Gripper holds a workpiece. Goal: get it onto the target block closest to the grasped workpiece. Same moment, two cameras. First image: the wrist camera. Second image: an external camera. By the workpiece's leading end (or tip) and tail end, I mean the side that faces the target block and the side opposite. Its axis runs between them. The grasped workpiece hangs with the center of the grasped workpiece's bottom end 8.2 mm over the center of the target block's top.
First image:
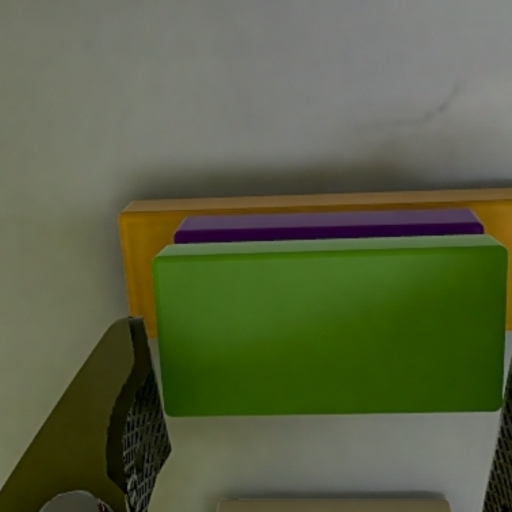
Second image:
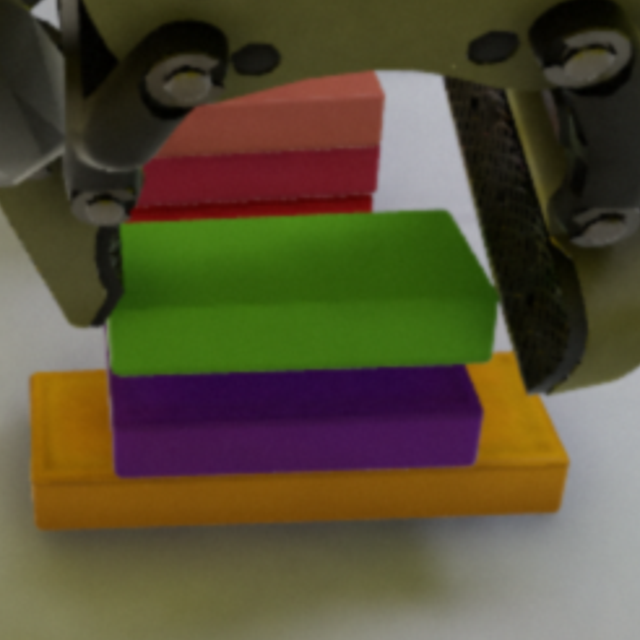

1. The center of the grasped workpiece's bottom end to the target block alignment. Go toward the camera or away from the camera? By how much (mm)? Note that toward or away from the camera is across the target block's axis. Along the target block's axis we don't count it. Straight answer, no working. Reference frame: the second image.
0 mm
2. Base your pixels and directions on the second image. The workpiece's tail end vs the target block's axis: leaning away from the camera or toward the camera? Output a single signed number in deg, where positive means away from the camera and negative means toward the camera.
6
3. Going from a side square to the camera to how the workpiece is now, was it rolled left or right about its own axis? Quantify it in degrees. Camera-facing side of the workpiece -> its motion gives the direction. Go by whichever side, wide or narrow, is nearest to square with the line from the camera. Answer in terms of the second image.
Right, 10°
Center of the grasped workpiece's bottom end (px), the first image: (328, 316)
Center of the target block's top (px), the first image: (327, 299)
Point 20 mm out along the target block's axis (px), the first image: (328, 340)
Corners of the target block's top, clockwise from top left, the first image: (170, 230), (487, 221), (479, 366), (183, 370)
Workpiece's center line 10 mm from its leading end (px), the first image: (328, 331)
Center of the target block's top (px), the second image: (283, 359)
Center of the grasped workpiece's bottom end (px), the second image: (285, 322)
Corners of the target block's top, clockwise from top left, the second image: (102, 313), (441, 298), (489, 412), (110, 426)
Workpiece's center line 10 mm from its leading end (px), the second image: (286, 271)
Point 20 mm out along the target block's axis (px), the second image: (287, 265)
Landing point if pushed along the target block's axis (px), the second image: (283, 360)
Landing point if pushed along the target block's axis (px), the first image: (328, 300)
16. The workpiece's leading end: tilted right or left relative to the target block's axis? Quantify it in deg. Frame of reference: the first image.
Left, 1°
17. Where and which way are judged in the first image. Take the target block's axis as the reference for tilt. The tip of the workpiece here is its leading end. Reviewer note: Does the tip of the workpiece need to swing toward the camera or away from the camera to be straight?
The tip needs to swing 6° toward the camera.
